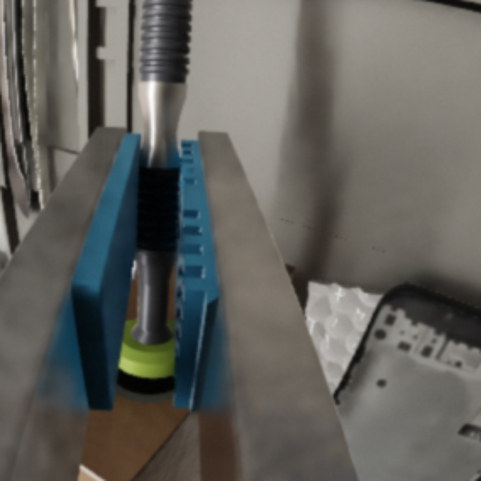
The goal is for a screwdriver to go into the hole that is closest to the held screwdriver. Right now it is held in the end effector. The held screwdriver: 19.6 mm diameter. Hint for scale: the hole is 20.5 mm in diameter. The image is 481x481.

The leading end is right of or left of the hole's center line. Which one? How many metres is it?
Right, 0.0004 m
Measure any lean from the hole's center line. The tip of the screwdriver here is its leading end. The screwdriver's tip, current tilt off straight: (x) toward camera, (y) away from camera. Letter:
x
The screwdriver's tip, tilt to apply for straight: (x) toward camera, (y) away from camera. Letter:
y
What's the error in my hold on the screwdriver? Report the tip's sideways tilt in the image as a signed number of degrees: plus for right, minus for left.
-2°
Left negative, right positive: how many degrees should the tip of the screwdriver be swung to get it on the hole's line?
2°
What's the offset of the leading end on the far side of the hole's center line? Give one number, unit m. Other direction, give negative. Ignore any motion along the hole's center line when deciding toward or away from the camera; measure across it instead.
0.0003
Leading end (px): (151, 354)
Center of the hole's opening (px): (149, 360)
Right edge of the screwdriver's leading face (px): (194, 354)
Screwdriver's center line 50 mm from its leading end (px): (160, 129)
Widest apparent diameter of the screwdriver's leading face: 85 px
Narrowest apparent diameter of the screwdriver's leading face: 48 px
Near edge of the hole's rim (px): (149, 394)
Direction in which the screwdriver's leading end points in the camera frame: [-0.05, 0.96, 0.28]
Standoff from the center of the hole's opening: 0.0019 m
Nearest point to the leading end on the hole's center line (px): (149, 354)
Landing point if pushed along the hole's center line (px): (151, 359)
